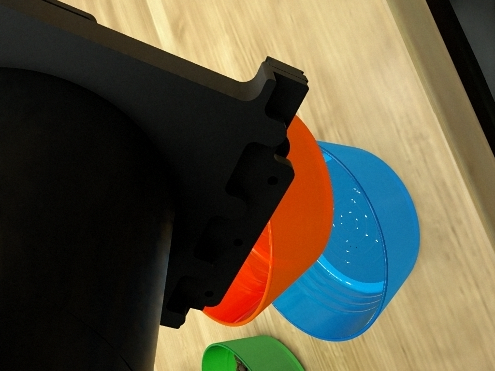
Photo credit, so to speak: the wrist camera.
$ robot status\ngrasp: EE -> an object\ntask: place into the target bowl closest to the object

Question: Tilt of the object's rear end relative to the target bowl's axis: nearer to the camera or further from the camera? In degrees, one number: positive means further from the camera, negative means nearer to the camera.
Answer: 1
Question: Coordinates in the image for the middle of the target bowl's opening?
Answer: (298, 240)
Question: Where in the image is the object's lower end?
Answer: (270, 186)
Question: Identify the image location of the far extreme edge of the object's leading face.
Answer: (229, 205)
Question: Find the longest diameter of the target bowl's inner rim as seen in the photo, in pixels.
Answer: 207 px
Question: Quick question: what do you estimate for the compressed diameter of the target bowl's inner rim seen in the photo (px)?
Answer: 130 px
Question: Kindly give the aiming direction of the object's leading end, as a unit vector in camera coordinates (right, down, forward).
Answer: [0.80, -0.22, 0.56]
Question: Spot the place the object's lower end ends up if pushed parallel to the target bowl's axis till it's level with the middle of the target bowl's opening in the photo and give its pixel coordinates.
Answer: (288, 182)
